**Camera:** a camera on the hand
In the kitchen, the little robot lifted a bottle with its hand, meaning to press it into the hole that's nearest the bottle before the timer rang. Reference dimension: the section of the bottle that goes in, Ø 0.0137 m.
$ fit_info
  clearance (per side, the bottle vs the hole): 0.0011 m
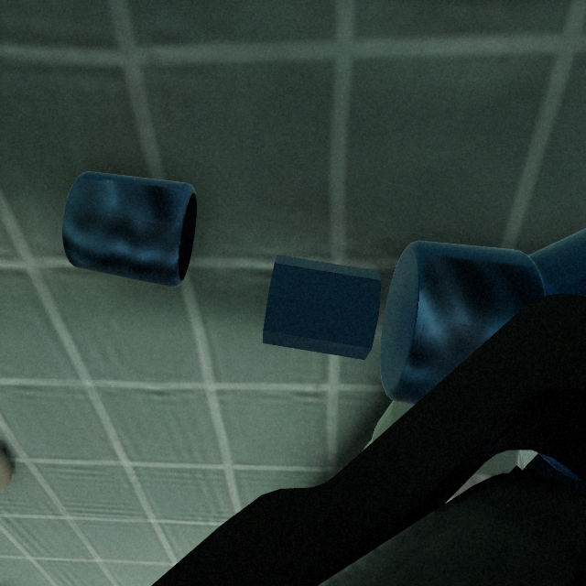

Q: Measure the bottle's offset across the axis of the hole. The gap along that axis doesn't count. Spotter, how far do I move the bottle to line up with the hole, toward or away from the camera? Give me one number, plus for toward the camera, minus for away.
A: -11 mm

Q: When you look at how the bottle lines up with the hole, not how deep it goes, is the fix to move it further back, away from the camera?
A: Yes

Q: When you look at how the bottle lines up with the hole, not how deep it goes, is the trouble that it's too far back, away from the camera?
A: No

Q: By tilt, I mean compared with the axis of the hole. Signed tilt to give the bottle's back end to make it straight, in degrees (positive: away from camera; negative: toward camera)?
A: +4.4°

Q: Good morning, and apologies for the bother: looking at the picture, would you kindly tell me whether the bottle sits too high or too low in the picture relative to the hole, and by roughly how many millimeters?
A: Too low, by 8 mm
